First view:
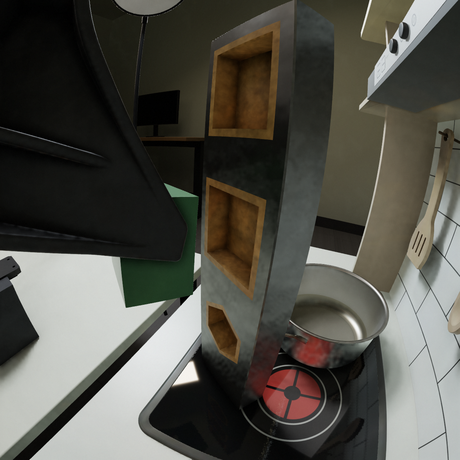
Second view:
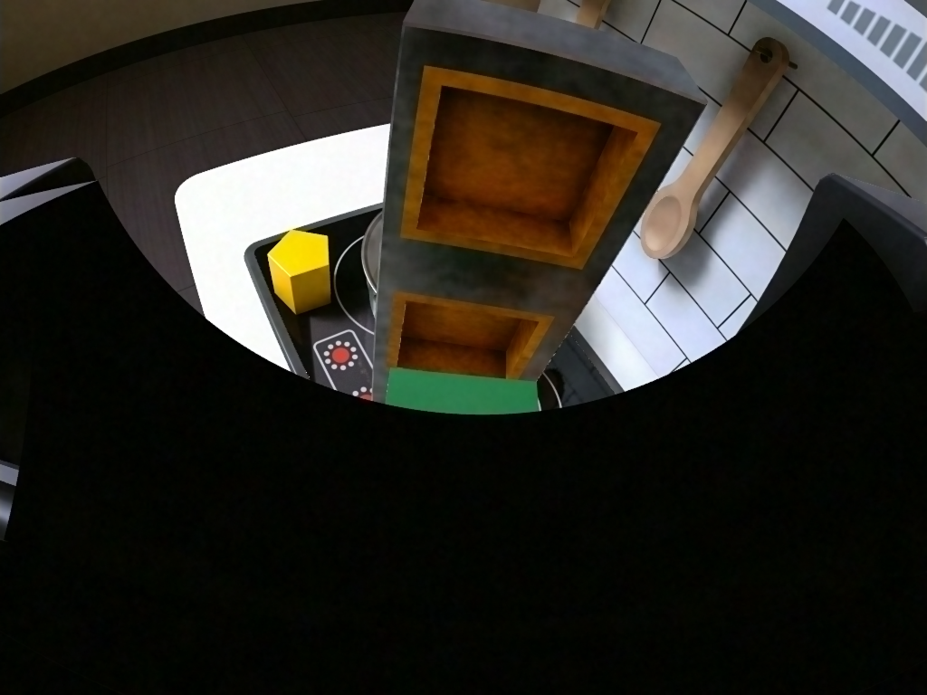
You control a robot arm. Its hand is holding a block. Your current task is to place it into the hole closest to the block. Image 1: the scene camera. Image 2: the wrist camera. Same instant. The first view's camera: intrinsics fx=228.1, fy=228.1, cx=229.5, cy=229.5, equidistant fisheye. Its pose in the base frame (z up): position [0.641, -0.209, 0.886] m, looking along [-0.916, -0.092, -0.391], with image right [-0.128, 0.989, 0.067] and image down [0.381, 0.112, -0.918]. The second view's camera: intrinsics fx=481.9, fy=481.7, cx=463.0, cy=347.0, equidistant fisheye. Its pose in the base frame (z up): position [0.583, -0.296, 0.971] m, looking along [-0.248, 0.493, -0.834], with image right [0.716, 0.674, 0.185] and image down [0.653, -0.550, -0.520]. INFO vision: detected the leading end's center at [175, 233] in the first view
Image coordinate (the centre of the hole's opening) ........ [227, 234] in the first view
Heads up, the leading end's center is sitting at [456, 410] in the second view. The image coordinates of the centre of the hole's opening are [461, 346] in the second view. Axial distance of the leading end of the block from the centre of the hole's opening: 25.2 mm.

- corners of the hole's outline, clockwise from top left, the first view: [209, 184], [258, 206], [248, 290], [207, 252]
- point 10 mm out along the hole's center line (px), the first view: [208, 238]
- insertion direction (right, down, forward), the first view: [0.84, -0.16, 0.52]
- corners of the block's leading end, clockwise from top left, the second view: [390, 367], [536, 381], [508, 444], [390, 434]
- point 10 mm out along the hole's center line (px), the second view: [459, 373]
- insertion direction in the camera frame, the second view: [0.06, -0.84, 0.54]
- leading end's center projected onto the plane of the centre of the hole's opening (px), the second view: [461, 337]
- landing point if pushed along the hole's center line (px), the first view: [227, 224]
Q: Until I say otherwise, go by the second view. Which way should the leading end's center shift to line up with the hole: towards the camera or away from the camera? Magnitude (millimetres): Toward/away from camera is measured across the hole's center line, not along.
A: away, 4.9 mm
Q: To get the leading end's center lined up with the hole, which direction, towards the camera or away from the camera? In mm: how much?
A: away, 4.9 mm
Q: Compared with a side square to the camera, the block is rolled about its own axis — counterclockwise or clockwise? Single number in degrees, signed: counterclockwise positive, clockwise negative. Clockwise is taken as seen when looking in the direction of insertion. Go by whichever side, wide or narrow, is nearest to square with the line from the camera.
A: -5
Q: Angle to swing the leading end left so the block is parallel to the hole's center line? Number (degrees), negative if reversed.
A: -1
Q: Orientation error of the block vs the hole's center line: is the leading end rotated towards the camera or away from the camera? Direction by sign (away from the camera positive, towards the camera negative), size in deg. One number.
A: +5
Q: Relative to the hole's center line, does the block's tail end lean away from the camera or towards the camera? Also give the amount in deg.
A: towards, 5°
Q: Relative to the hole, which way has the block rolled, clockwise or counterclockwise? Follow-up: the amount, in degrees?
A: counterclockwise, 4°
